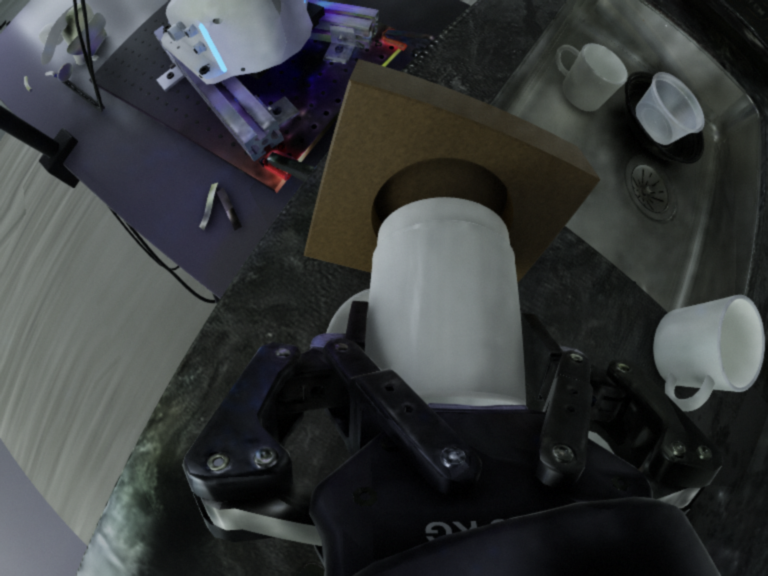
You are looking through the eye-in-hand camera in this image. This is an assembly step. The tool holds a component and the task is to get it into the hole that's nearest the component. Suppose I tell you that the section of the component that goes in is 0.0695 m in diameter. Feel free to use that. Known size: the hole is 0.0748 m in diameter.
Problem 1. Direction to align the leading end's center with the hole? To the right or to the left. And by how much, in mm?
0.7 mm right

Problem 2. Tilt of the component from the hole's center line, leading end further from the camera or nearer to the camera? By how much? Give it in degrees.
12° nearer

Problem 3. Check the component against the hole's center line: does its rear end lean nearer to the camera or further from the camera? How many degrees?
12° further

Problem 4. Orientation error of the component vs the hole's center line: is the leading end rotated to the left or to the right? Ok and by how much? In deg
4° right

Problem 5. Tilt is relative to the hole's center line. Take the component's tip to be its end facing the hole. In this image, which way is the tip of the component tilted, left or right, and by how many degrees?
Right, 4 degrees

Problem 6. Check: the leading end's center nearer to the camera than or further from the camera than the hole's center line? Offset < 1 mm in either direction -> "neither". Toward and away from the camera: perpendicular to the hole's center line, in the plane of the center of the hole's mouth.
further

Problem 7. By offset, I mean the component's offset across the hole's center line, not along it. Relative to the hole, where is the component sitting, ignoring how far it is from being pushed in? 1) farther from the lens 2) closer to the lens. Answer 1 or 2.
1

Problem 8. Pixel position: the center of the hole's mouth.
(442, 220)

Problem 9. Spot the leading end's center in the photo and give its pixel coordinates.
(443, 239)

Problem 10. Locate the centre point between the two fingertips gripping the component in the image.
(442, 320)

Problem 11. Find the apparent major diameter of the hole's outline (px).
142

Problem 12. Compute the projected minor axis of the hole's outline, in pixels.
111

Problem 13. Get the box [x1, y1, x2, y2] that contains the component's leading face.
[378, 195, 508, 271]

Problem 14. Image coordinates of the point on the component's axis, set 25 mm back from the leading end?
(443, 282)

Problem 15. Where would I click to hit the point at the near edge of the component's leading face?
(437, 195)

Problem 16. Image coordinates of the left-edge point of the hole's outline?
(372, 227)

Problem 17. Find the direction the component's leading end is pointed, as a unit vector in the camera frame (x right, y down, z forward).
[0.07, -0.88, 0.47]

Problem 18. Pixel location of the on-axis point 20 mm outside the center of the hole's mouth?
(445, 246)

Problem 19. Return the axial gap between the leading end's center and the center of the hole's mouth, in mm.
10.2

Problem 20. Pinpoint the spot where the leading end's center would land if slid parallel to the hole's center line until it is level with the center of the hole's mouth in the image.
(442, 226)

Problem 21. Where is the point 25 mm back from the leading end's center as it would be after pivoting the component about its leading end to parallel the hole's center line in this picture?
(446, 275)
